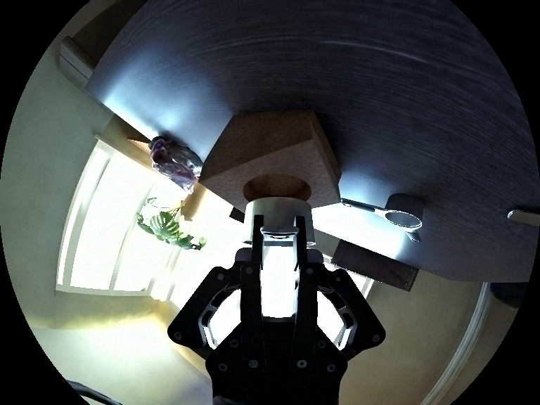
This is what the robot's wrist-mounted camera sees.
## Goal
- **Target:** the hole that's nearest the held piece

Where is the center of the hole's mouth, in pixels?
x=277, y=194
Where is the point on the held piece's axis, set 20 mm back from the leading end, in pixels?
x=278, y=223
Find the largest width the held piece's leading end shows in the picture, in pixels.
64
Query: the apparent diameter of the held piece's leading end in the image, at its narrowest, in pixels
18
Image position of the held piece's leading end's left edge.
x=247, y=206
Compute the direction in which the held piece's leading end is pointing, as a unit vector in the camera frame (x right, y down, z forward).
[0.03, -0.95, 0.30]
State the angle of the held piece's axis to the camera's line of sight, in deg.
74
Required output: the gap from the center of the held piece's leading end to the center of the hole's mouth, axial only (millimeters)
13
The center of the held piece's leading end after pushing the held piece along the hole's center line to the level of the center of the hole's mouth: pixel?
x=278, y=197
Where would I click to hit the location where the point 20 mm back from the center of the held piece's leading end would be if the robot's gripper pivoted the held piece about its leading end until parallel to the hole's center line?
x=278, y=222
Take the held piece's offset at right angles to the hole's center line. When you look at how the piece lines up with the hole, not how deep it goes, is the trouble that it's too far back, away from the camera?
Yes
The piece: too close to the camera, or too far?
Too far
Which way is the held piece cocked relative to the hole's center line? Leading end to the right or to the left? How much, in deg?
0°
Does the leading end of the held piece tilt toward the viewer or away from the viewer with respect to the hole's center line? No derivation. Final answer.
toward
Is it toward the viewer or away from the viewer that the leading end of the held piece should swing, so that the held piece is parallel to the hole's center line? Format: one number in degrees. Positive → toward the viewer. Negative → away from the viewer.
-11
